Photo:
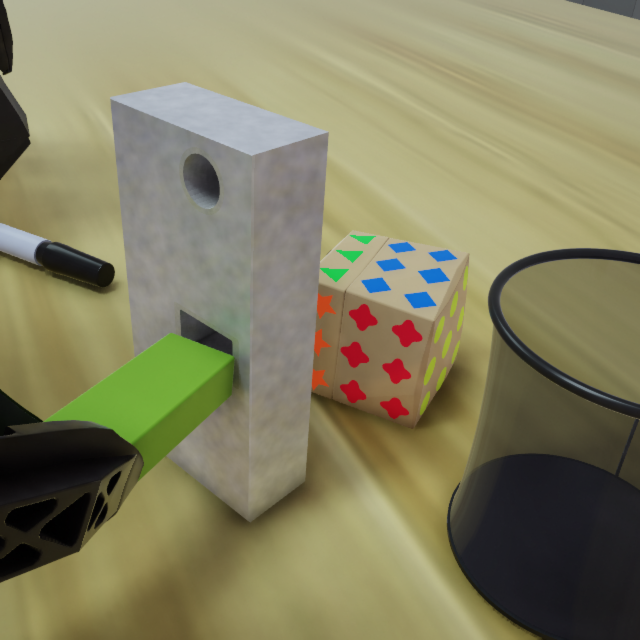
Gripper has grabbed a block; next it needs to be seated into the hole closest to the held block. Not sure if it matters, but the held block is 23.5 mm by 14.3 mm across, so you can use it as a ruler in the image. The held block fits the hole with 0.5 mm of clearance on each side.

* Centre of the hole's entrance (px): (205, 345)
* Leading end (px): (201, 363)
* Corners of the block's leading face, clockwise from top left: (170, 331), (236, 355), (232, 395), (169, 369)
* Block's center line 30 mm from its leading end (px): (141, 411)
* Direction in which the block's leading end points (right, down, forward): [0.42, -0.40, 0.81]
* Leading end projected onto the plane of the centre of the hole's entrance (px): (211, 357)
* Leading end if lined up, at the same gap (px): (195, 350)

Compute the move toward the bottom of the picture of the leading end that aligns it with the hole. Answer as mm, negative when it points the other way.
-4

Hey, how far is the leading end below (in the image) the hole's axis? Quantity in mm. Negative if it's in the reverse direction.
4

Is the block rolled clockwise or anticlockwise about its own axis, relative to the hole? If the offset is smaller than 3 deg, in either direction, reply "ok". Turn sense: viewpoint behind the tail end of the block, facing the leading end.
ok

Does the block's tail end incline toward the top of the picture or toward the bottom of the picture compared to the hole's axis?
Down

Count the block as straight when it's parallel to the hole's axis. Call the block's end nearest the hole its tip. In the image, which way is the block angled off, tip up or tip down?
Tip up

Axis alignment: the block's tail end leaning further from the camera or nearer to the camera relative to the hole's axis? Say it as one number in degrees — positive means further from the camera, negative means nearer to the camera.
-15

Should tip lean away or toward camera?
toward
